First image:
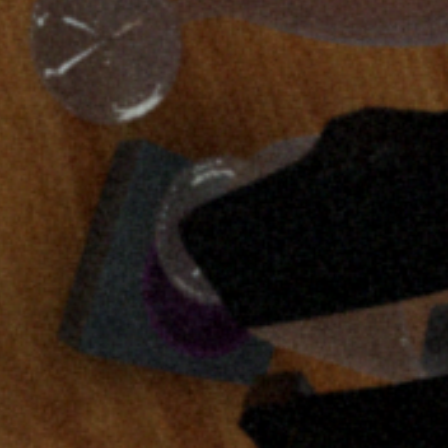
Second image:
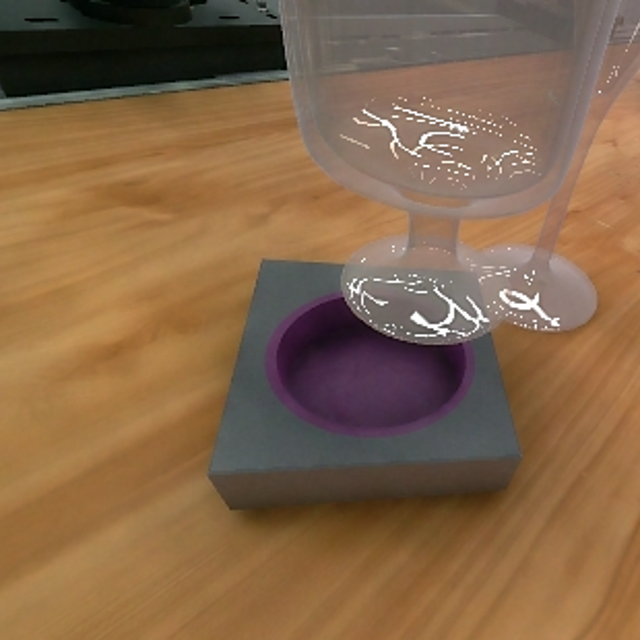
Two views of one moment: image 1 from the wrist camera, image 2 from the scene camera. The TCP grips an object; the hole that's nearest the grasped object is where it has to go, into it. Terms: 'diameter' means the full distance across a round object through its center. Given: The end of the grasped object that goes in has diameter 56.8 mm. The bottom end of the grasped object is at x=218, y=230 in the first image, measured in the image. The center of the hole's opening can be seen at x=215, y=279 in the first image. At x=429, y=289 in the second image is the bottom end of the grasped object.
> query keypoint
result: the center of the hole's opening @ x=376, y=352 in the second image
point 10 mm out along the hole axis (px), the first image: x=229, y=282
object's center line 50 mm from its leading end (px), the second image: x=441, y=126
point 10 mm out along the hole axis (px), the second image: x=375, y=330
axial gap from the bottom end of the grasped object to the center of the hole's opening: 15.1 mm
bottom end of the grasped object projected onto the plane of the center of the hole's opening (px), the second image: x=425, y=322
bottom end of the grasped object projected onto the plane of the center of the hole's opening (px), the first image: x=196, y=227
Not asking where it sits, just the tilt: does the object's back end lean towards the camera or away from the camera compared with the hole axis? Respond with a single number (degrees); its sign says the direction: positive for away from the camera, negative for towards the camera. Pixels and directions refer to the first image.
-1
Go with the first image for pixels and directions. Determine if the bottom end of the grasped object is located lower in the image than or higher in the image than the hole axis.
higher
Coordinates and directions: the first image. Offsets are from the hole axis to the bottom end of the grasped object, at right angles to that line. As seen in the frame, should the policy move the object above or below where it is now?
Below
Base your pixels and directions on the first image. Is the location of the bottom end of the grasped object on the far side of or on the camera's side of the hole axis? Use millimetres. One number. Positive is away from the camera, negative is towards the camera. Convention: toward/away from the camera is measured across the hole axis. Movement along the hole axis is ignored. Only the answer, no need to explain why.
-13.7
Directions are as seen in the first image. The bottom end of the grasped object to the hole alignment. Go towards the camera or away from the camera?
away
